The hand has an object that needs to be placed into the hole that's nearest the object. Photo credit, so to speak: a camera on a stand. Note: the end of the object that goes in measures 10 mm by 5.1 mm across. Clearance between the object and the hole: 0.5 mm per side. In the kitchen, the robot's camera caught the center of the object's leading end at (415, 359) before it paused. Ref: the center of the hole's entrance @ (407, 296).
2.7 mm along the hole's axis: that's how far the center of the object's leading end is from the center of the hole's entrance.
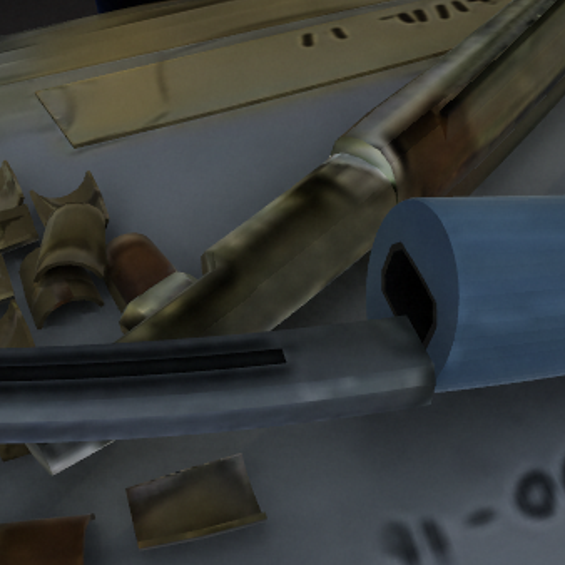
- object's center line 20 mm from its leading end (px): (207, 384)
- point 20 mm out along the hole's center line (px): (223, 302)
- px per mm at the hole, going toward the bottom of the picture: 9.7
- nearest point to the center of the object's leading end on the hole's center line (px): (384, 297)
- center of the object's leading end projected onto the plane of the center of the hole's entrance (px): (439, 357)

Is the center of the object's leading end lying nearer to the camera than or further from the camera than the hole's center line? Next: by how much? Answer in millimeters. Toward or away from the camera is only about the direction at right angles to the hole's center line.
6 mm nearer

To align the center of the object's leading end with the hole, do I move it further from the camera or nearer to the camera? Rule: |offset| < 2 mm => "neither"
further

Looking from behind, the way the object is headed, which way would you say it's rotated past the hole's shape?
Counterclockwise.

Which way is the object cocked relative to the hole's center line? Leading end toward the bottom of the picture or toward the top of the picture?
up

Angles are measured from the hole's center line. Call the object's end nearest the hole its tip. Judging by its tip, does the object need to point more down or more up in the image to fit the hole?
down

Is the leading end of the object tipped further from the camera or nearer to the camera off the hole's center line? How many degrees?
8° nearer
